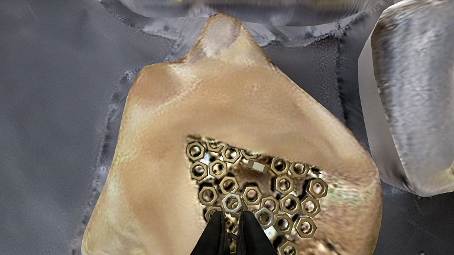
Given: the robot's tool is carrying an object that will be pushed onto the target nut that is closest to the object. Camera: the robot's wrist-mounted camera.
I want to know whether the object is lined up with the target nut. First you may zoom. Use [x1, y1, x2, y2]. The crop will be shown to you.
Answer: [180, 155, 280, 255]
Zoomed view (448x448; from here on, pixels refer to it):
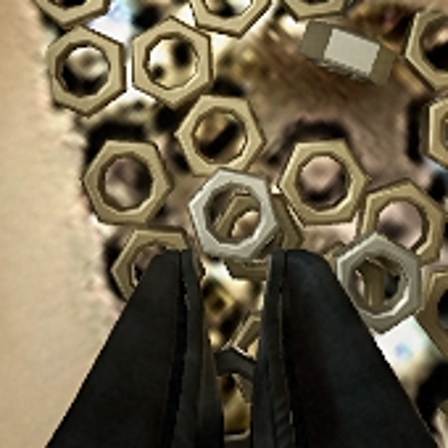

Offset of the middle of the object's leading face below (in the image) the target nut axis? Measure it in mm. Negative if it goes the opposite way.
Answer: +0.5

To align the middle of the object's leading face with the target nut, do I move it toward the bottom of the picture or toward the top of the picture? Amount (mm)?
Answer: Up, 0.5 mm

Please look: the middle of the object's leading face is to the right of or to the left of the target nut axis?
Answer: Left

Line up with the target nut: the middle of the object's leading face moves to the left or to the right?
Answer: Right
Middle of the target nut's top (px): (272, 361)
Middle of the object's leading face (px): (230, 403)

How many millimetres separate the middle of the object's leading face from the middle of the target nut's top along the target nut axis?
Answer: Unclear when looking along the axis: probably 7 to 21 mm. A side view would help.
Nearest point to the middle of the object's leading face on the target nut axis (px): (282, 397)
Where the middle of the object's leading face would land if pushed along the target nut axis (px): (227, 366)
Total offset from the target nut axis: 4.2 mm
